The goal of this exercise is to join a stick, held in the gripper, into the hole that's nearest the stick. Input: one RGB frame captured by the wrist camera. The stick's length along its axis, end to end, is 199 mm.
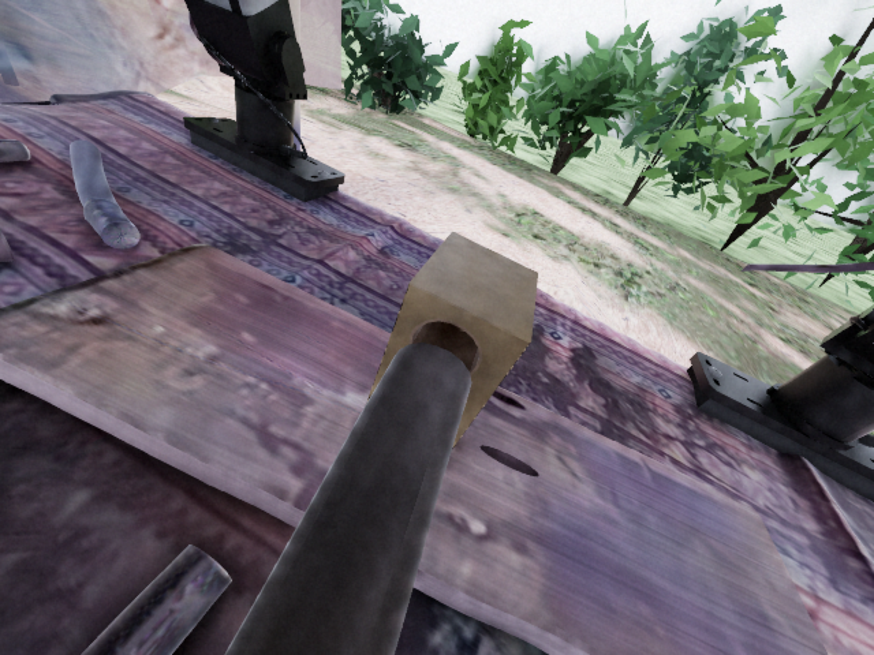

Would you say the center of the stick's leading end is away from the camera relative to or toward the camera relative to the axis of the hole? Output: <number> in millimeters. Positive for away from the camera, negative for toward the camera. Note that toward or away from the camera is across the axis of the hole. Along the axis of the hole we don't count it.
-10.6
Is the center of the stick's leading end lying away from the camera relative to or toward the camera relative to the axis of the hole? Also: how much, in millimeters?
Toward, 10.6 mm
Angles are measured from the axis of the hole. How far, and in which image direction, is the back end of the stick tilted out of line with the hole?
1.9° to the right
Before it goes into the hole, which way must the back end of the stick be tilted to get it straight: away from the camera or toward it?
The back end must be tilted 4.6° toward the camera.
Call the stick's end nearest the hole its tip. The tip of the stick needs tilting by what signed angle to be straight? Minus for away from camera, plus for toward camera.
-4.6°
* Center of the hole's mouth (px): [444, 351]
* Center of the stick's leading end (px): [431, 374]
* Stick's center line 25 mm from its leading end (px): [398, 452]
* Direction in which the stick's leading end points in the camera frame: [0.28, -0.60, 0.75]
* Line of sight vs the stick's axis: 49.3°
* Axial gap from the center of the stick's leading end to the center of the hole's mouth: 24.2 mm
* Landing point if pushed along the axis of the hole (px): [452, 328]
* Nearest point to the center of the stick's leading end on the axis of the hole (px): [423, 398]
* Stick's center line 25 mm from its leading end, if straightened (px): [397, 447]
